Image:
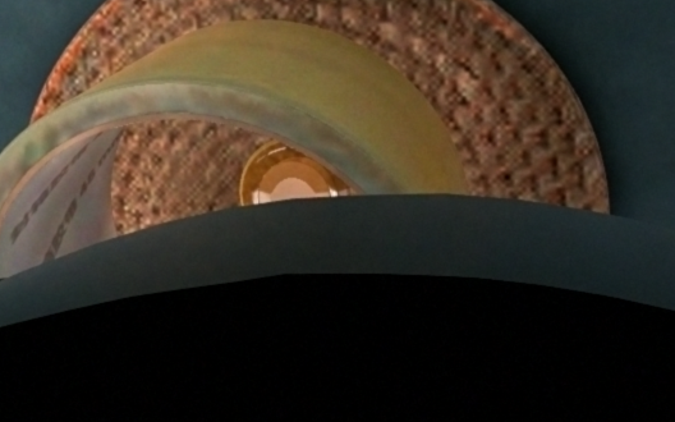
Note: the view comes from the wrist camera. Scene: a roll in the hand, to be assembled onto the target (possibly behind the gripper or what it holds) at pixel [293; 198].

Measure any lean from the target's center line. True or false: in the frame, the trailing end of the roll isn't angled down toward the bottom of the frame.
False
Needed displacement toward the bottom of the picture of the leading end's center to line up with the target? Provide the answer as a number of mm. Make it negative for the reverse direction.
0.0
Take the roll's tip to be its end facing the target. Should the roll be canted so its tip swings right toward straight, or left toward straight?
Right
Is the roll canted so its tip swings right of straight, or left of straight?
Left
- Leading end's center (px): (272, 216)
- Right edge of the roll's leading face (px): (470, 222)
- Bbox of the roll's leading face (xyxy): [86, 18, 470, 382]
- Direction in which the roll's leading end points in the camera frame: [0.15, -0.37, 0.92]
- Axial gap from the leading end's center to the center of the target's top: 17.1 mm
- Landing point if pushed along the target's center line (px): (292, 198)
